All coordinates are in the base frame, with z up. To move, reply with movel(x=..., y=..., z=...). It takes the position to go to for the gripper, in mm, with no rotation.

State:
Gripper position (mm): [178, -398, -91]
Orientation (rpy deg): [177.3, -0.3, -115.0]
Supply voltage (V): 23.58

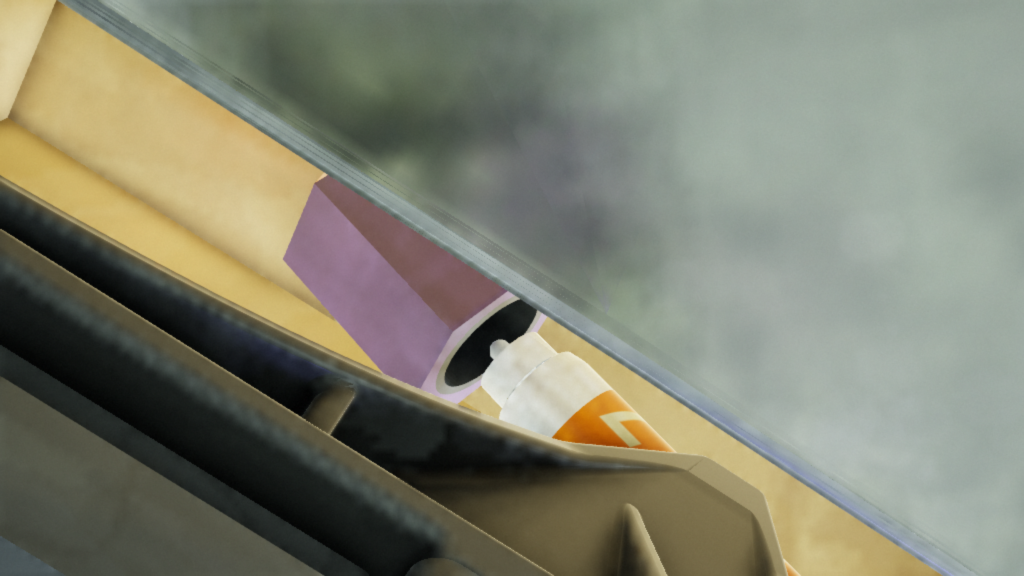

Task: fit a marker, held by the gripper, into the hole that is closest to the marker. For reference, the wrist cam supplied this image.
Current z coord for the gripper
-91 mm
